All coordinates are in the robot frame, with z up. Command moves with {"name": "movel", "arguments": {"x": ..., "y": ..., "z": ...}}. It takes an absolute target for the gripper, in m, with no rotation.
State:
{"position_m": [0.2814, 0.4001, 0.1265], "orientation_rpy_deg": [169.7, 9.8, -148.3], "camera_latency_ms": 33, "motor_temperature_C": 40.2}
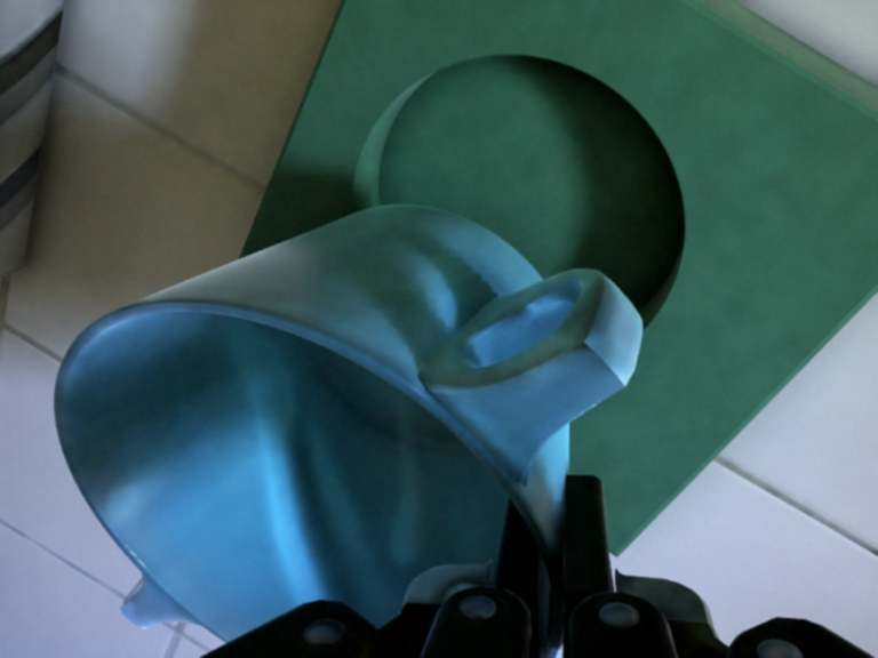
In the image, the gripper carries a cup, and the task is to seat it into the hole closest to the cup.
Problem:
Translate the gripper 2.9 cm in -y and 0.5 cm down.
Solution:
{"name": "movel", "arguments": {"x": 0.2814, "y": 0.3711, "z": 0.1215}}
